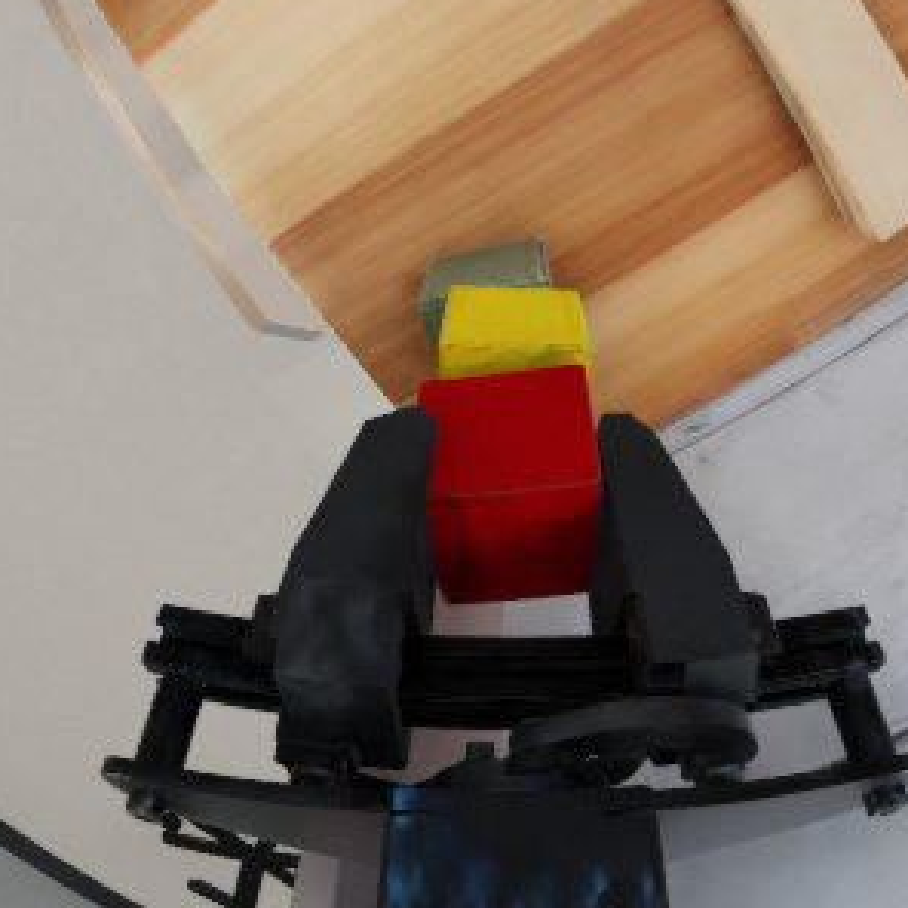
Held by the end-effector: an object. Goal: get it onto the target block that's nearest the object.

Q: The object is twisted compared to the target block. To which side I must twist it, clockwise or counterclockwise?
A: Clockwise

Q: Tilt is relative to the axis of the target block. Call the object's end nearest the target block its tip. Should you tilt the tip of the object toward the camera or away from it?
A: away

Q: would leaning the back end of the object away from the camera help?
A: no

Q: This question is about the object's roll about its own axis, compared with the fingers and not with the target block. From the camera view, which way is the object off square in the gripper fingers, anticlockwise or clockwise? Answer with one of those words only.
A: anticlockwise

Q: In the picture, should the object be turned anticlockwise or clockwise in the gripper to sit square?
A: clockwise
